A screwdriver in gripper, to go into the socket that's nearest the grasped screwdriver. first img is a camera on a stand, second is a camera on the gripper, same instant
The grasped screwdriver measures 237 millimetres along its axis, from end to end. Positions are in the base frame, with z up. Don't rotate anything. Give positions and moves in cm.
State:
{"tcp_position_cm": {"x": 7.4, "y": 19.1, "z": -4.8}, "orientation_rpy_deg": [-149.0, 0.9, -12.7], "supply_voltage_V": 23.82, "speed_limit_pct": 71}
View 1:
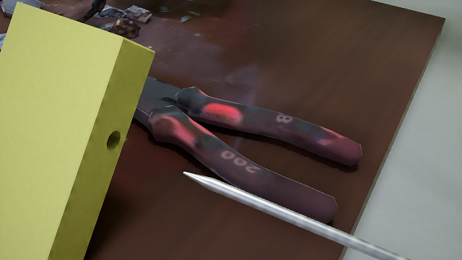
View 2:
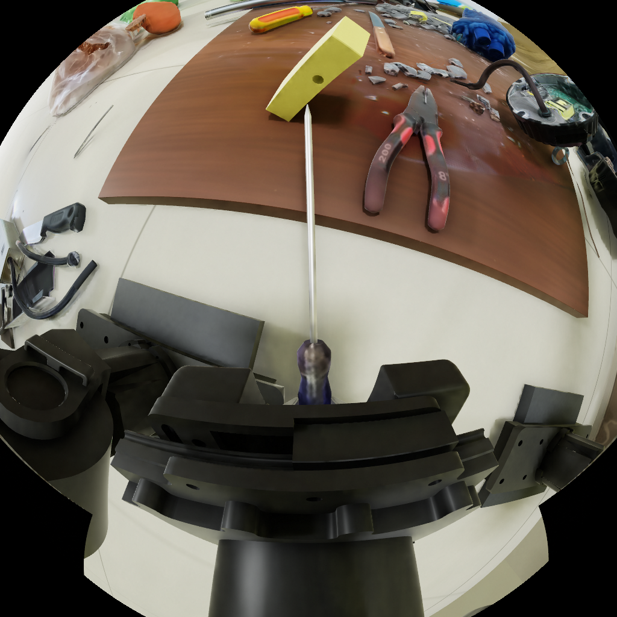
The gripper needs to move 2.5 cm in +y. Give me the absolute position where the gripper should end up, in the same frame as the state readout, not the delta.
{"x": 7.4, "y": 21.6, "z": -4.8}
